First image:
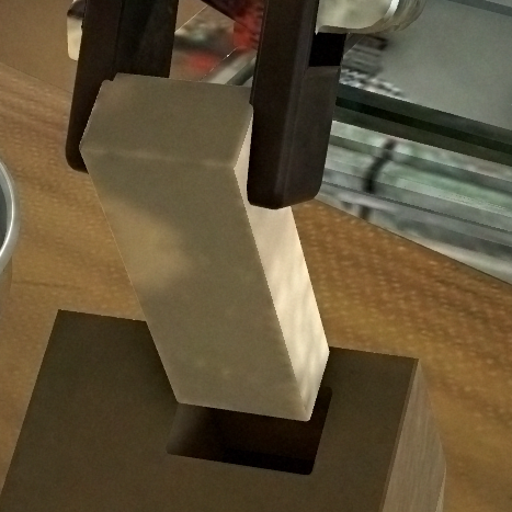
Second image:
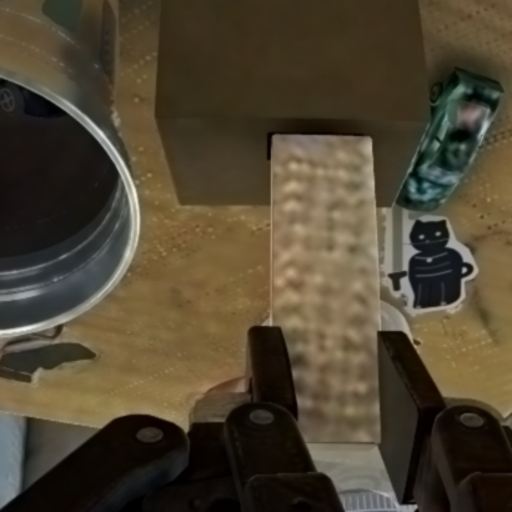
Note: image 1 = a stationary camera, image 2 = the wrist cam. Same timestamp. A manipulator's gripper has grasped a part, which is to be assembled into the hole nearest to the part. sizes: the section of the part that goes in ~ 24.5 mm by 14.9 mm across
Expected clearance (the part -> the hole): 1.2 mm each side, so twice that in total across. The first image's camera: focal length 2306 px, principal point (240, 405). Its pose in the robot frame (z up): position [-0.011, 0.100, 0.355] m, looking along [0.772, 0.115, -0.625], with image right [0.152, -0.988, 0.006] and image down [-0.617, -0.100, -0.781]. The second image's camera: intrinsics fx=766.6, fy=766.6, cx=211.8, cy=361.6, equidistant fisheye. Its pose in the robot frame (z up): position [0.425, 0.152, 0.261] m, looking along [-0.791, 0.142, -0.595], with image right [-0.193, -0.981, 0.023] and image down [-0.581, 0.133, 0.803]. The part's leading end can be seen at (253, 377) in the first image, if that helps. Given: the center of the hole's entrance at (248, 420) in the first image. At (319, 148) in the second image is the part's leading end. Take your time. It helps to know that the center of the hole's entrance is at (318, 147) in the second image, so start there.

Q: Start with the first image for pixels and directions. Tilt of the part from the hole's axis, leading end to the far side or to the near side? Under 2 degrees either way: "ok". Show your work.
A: If it were straight, the part would be seen about 29° from end-on
It's seen about 32° from end-on
Its rear end leans 32 - 29 = 3° to the far side, so its leading end points to the near side
So: Near side
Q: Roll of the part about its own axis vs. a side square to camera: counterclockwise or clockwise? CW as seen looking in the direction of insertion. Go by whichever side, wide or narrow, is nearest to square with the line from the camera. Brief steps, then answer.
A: Across its leading end, its midline runs from (187, 368) to (320, 387)
Square to the camera, that would run from (187, 399) to (320, 355)
So it's rolled about 30° clockwise
So: Clockwise
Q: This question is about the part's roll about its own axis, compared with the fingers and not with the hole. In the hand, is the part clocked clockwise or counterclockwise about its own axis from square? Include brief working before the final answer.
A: Across its leading end, its midline runs from (187, 368) to (320, 387)
Square in the fingers, that would run from (189, 362) to (318, 392)
So it's rolled about 5° counterclockwise
So: Counterclockwise
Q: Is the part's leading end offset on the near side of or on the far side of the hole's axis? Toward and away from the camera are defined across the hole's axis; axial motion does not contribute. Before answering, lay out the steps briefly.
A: The first image: leading end at (253, 377), hole at (248, 420)
The second image: leading end at (319, 148), hole at (318, 147)
Let g be the gap along the axis, d the offset away from the first image's camera, and s the offset to the right in the first image
s ≈ 3.6 mm
In the first image it looks 6.6 mm out along the axis: 0.47 g + 0.88 d - 0.01 s = 6.6
In the second image it looks 0.3 mm out along the axis: 0.9 g - 0.38 d - 0.21 s = 0.3
Solving: g = 3.6 mm, d = 5.6 mm
So: Far side
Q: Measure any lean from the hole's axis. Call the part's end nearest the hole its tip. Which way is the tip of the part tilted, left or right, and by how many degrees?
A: Left, 2 degrees
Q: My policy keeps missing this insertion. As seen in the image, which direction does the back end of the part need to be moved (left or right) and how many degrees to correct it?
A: Left, 2 degrees
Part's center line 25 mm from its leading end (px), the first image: (228, 300)
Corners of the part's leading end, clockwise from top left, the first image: (198, 333), (330, 351), (310, 423), (176, 403)
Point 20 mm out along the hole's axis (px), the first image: (227, 368)
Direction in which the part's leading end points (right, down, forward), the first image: [0.17, 0.50, 0.85]
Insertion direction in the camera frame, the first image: [0.19, 0.44, 0.88]
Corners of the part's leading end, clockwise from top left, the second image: (271, 133), (371, 135), (364, 163), (270, 161)
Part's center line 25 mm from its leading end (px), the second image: (322, 239)
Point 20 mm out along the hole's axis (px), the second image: (320, 218)
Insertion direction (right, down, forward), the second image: [0.02, -0.99, 0.17]
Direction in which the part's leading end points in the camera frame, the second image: [0.03, -0.97, 0.23]
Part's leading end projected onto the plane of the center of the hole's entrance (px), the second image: (319, 136)
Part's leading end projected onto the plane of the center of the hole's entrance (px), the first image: (257, 386)
